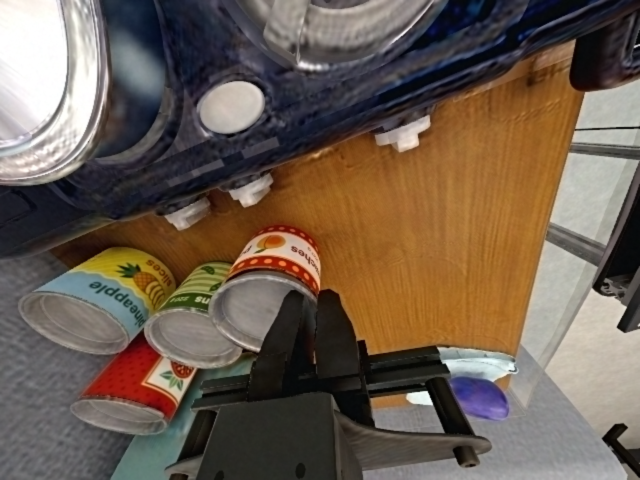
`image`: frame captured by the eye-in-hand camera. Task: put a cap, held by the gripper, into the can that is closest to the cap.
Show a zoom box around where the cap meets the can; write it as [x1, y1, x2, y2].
[170, 220, 350, 400]
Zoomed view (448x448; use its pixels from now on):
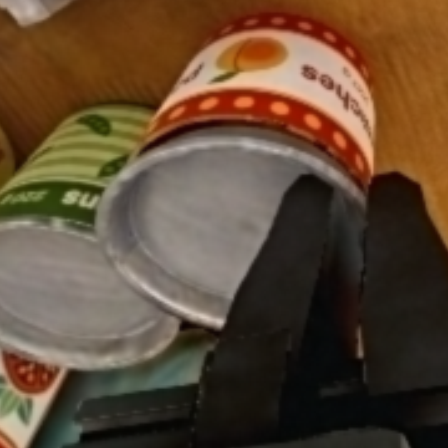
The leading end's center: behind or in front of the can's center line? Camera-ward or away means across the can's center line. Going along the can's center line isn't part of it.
in front
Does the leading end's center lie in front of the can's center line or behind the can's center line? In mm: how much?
in front, 3.7 mm
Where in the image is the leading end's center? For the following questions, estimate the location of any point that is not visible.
(250, 220)
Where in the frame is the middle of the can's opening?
(247, 214)
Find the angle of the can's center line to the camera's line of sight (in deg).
50°
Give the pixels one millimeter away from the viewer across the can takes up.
2.6
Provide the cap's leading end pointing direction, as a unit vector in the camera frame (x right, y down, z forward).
[0.01, -0.49, 0.87]
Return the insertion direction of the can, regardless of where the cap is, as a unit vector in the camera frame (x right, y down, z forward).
[0.02, -0.50, 0.87]
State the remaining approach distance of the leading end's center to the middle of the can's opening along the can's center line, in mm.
4.8 mm
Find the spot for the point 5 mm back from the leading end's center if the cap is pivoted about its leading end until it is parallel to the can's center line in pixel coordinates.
(245, 237)
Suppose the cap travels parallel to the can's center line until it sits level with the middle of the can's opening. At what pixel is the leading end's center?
(255, 206)
